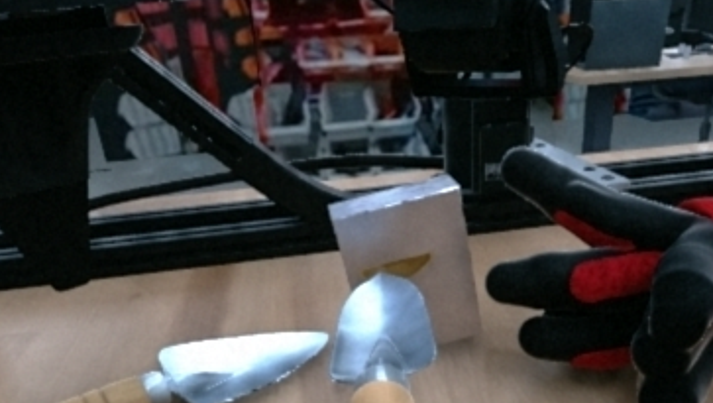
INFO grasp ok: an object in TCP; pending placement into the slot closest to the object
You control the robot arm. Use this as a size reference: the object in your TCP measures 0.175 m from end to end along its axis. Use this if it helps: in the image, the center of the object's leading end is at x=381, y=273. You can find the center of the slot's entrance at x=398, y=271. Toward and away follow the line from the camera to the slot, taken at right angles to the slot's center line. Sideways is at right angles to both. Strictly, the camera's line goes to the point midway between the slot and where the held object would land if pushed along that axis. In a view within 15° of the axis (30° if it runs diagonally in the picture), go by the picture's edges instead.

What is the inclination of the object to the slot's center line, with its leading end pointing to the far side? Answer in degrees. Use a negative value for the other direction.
-0.8
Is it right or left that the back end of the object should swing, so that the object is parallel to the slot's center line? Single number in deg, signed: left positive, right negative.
-8.1
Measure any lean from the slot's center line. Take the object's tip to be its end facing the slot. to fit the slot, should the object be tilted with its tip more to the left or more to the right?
left
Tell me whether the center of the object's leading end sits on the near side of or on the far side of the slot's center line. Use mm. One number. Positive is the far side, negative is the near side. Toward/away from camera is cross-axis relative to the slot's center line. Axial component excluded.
-9.7
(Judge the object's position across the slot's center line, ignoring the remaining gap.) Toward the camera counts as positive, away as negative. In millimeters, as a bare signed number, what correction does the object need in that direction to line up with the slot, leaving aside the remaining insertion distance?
-9.7
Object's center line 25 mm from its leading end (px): x=381, y=305
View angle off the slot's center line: 23.5°
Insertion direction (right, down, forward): [-0.13, -0.45, 0.88]
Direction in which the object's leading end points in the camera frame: [0.00, -0.51, 0.86]
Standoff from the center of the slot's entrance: 17.9 mm
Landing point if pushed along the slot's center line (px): x=374, y=256
